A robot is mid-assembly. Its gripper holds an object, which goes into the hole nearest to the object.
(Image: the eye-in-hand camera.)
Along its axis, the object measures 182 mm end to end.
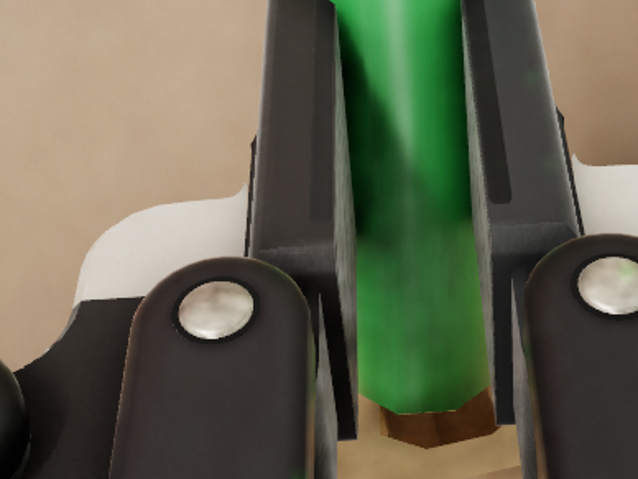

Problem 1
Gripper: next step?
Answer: Swing the object's tail end 9° left and 8° away from the camera, pivoting on its leading end. Shift the object 2.3 mm right and 3.2 mm toward the camera. Then slide it straight in.
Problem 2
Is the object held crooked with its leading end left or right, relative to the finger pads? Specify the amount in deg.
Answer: 0°
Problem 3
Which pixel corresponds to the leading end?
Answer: [423, 372]
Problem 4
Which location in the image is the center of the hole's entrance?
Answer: [454, 400]
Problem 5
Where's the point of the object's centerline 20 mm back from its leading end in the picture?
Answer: [411, 197]
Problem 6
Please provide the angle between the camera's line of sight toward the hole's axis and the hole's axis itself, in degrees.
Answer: 61°
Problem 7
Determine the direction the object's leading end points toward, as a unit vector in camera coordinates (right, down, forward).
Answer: [0.07, 0.92, 0.38]
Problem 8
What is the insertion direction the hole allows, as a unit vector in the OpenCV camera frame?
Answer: [0.24, 0.94, 0.25]
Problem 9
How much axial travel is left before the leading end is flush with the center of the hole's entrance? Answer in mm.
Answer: 2.2 mm
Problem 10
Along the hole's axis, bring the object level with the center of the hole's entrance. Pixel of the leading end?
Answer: [428, 391]
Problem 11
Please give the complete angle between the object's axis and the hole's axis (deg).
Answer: 12°
